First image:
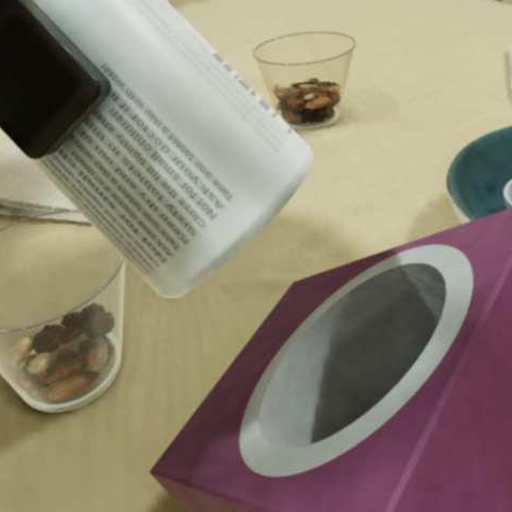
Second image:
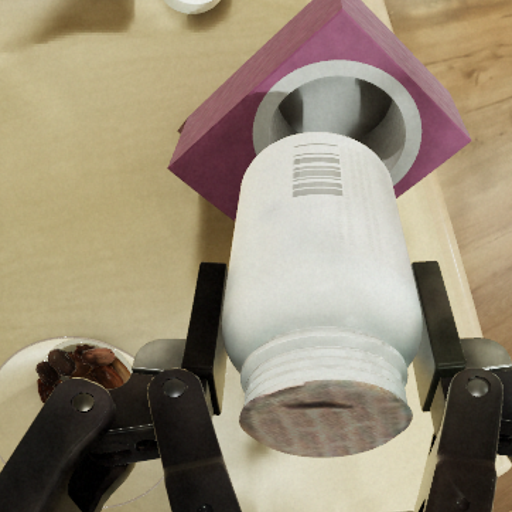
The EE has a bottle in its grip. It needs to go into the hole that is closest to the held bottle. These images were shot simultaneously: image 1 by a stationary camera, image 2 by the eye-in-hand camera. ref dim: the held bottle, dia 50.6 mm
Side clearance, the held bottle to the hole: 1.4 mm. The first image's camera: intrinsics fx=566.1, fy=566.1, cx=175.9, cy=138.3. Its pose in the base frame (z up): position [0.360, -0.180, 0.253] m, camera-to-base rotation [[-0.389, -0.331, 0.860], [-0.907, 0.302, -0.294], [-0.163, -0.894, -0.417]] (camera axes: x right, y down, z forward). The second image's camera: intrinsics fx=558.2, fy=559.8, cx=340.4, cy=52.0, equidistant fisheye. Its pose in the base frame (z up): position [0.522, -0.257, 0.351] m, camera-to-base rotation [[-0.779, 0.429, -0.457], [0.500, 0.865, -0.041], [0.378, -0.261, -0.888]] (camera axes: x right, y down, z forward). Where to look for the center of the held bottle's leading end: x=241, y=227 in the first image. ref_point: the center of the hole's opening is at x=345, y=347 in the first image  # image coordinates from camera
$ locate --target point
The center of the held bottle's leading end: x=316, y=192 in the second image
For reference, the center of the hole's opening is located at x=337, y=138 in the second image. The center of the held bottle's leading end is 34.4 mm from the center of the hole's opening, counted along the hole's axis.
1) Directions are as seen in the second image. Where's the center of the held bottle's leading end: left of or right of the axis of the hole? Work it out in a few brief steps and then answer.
Leading end at x=316, y=192, hole at x=337, y=138
Gap along the axis ≈ 34.4 mm
Pushed straight in, it lands at x=316, y=139
Its miss has a component of 21.0 px left
Scale that way ≈ 2.58 px/mm
Offset = 21.0 / 2.58 = 8.1 mm
Answer: left

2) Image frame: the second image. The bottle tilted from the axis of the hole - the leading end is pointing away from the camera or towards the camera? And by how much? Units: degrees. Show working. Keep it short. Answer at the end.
If it were straight, the bottle would be seen about 37° from end-on
It's seen about 37° from end-on
Its rear end leans 37 - 37 = 0°
Answer: 0°

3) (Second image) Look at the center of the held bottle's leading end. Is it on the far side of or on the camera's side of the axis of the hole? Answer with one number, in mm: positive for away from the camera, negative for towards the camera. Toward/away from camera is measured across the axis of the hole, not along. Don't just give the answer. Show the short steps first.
The second image: leading end at x=316, y=192, hole at x=337, y=138
The first image: leading end at x=241, y=227, hole at x=345, y=347
Let g be the gap along the axis, d the offset away from the second image's camera, and s the offset to the right in the second image
s ≈ -8.1 mm
In the second image it looks 17.7 mm out along the axis: 0.52 g + 0.85 d + 0.03 s = 17.7
In the first image it looks 34.8 mm out along the axis: 0.93 g + 0.08 d - 0.37 s = 34.8
Solving: g = 34.2 mm, d = 0.2 mm
Answer: 0.2

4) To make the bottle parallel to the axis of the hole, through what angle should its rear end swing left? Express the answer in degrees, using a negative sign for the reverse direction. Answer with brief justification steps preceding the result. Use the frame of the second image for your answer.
Leading end at x=316, y=192
50 mm back along its center line: x=320, y=304
If it were straight, that would be at x=317, y=303
The difference has a component of 3.1 px right
At about 3.8 px/mm, that's 3.1 / 3.8 = 0.8 mm
Its rear end leans asin(0.8 / 50) = 1° that way, so its leading end points left
Answer: 1
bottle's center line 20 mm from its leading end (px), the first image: x=184, y=168
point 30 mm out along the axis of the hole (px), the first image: x=253, y=250
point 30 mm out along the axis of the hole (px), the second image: x=340, y=183
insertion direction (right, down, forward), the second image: [-0.04, -0.38, 0.92]
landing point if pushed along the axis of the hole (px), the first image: x=341, y=332
